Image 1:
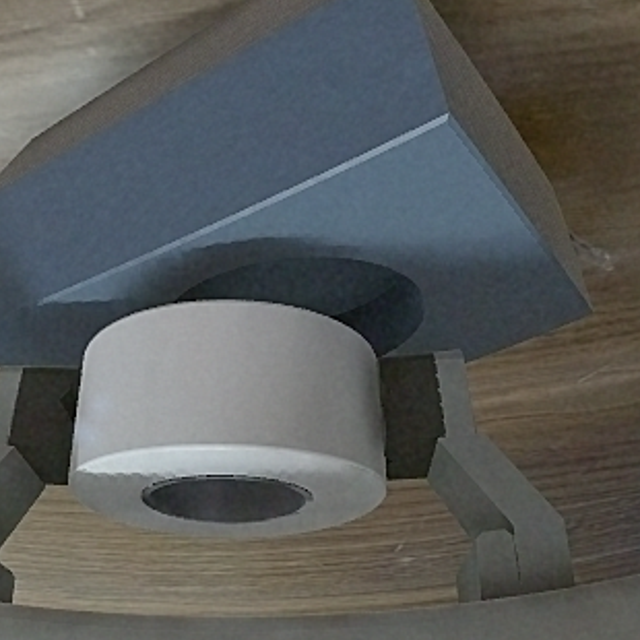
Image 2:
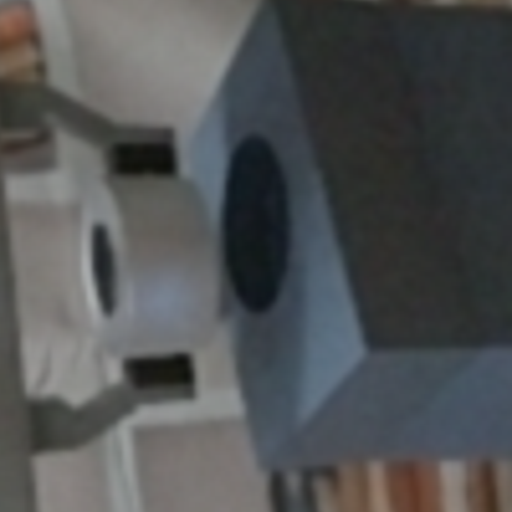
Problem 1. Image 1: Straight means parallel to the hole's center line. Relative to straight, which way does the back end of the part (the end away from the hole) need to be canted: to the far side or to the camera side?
Far side
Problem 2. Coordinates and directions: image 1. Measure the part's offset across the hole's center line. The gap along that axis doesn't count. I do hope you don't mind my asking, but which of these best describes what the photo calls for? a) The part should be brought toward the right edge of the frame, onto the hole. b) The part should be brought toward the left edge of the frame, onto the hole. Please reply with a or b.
a
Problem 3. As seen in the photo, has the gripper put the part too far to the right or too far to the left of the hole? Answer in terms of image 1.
It has put it too far to the left.
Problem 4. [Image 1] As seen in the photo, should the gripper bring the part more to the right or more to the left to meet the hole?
It should bring it more to the right.
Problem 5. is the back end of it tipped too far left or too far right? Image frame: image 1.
left
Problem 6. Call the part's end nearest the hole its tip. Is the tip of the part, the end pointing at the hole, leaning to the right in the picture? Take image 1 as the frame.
Yes
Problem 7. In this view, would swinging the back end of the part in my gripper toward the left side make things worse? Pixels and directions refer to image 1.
Yes
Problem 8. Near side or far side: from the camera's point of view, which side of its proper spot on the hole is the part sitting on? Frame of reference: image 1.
Near side
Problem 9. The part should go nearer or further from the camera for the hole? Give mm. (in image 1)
Further, 12.1 mm.
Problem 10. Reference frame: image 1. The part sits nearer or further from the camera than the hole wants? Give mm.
Nearer, 12.1 mm.
